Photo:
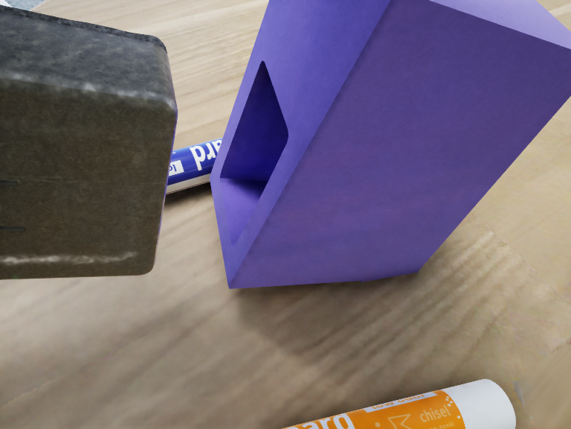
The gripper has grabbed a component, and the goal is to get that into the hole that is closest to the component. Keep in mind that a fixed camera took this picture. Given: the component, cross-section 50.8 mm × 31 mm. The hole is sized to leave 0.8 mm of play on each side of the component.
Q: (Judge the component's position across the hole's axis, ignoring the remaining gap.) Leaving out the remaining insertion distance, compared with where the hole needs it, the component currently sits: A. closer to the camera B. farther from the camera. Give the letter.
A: A
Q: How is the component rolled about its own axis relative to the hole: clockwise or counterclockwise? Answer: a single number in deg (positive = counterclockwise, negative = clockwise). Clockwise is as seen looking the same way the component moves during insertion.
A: +10
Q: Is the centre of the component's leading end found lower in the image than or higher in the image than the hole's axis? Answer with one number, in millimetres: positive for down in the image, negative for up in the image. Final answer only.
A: +3
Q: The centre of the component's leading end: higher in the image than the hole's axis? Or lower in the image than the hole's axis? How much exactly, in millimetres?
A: Lower, 3 mm
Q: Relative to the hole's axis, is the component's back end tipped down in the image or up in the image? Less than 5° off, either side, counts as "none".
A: none
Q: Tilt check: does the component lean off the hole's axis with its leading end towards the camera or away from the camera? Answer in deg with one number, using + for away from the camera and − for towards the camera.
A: -1
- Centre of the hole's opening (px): [246, 161]
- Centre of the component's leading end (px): [161, 164]
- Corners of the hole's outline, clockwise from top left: [262, 56], [290, 137], [232, 251], [218, 177]
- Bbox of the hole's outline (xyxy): [218, 56, 290, 251]
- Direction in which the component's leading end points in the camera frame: [0.91, 0.03, 0.41]
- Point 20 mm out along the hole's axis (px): [180, 156]
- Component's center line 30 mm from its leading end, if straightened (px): [13, 153]
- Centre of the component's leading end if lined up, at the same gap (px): [153, 154]
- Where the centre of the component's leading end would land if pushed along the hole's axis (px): [265, 172]
